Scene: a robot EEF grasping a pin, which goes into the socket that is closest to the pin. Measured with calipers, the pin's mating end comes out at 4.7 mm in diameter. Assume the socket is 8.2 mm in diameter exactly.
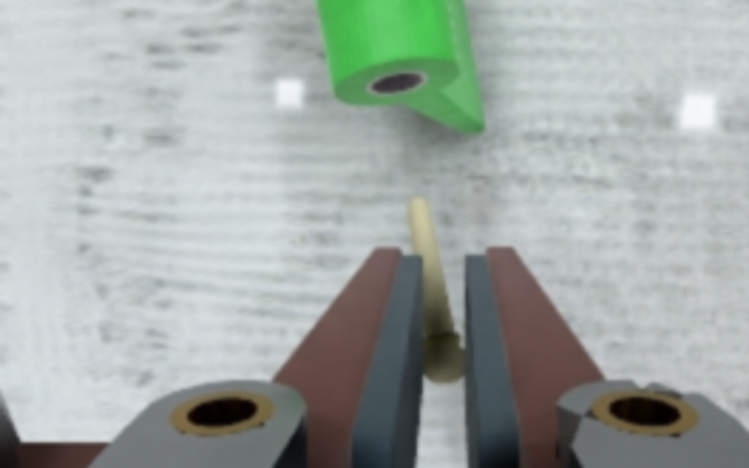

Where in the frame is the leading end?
(417, 199)
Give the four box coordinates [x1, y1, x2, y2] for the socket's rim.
[371, 73, 422, 93]
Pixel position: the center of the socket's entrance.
(397, 83)
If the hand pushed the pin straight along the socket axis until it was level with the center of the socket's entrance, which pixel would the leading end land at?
(396, 87)
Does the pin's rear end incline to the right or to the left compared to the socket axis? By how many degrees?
1° left
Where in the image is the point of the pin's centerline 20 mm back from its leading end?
(437, 319)
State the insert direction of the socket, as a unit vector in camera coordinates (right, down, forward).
[-0.18, -0.98, -0.05]
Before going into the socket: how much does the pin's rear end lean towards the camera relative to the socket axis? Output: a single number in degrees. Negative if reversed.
13
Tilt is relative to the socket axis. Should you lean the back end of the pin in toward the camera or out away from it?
away
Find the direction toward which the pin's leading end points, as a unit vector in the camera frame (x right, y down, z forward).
[-0.16, -0.97, 0.18]
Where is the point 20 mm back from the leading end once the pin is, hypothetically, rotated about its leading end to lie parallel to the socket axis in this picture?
(439, 323)
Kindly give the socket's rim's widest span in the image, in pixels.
51
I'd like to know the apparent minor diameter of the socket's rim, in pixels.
17
